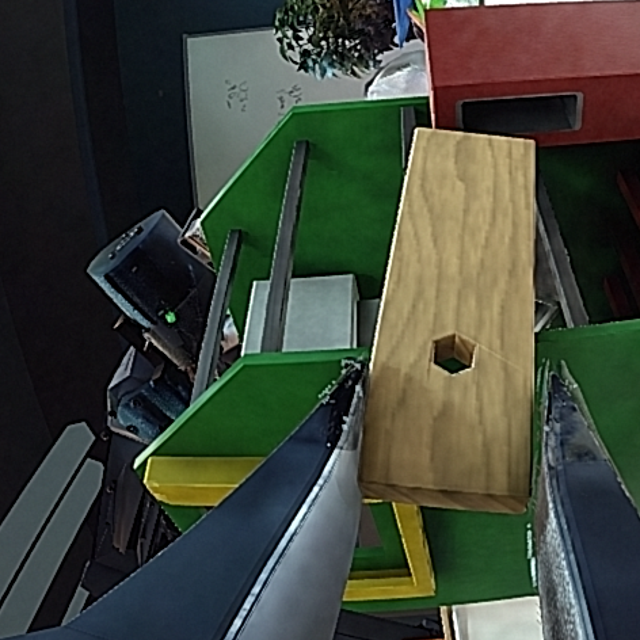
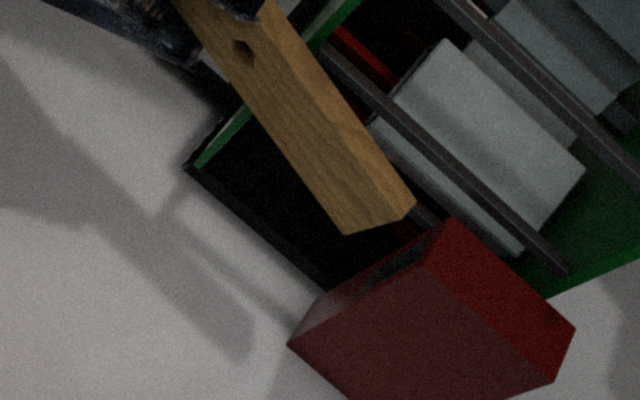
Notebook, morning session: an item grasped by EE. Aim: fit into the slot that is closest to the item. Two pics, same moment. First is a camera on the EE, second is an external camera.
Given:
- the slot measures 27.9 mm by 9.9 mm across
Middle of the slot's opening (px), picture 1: (519, 115)
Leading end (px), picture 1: (474, 145)
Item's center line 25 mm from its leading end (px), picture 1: (465, 229)
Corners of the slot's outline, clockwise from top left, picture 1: (461, 101), (577, 93), (575, 128), (462, 137)
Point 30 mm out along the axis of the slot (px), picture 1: (543, 190)
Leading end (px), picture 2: (380, 219)
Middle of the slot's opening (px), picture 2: (394, 265)
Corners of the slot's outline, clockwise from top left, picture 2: (374, 269), (430, 235), (415, 260), (360, 293)
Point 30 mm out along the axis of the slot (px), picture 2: (314, 193)
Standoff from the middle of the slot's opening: 13.7 mm
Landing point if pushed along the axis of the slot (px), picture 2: (417, 253)
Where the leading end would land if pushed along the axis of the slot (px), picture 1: (467, 113)

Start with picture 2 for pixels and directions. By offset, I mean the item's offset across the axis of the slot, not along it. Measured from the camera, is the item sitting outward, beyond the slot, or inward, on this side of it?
Inward

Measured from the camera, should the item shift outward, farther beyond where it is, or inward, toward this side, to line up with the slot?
Outward

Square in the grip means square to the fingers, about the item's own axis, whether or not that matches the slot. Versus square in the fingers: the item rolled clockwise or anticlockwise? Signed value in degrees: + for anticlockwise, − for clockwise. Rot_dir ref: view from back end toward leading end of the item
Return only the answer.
-5

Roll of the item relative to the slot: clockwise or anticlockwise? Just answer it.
Clockwise

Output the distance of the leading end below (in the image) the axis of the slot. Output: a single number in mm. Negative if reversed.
-6.6

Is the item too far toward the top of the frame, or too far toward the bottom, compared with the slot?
Too far toward the top

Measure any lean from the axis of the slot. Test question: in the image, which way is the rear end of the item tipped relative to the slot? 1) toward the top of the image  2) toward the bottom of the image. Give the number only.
1

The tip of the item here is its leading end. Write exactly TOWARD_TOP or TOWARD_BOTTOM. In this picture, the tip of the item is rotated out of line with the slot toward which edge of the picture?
TOWARD_BOTTOM

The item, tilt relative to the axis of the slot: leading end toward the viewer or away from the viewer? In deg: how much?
Away, 4°

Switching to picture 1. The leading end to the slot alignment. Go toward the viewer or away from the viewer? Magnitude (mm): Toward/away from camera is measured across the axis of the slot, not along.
Away, 4.1 mm

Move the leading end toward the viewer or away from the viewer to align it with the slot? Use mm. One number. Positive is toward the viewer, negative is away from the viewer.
-4.1
